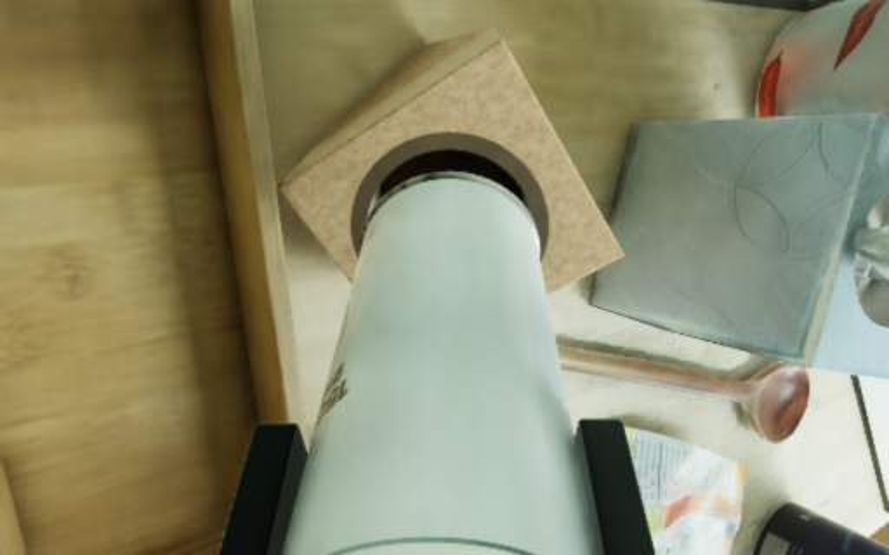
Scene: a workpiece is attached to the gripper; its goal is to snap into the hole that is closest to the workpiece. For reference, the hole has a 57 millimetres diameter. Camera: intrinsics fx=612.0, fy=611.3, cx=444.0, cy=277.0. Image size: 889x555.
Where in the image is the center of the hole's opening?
[449, 231]
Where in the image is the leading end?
[449, 253]
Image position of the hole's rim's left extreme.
[367, 227]
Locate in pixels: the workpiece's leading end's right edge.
[539, 257]
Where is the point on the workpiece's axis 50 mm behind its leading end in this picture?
[446, 373]
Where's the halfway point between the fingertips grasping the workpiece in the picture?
[443, 440]
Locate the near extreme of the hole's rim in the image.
[453, 149]
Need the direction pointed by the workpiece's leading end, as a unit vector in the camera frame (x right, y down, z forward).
[0.02, -0.56, 0.83]
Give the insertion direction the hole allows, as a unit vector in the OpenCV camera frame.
[0.03, -0.43, 0.90]
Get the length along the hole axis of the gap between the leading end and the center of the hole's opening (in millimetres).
36 mm
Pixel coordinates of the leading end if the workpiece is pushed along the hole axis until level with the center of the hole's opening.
[451, 212]
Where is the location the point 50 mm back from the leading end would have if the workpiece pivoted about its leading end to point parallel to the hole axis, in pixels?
[445, 345]
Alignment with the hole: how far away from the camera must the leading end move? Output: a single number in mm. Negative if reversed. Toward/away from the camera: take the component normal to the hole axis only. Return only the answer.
7
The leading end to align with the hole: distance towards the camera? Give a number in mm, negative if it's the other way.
-7
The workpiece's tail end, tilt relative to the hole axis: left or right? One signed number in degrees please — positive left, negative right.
-0.6
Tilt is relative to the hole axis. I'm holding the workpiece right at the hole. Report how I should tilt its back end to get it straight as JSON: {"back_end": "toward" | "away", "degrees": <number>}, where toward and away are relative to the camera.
{"back_end": "toward", "degrees": 8.9}
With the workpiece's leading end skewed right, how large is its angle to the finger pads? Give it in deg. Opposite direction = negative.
0.1
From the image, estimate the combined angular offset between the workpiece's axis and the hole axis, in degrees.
8.9 degrees
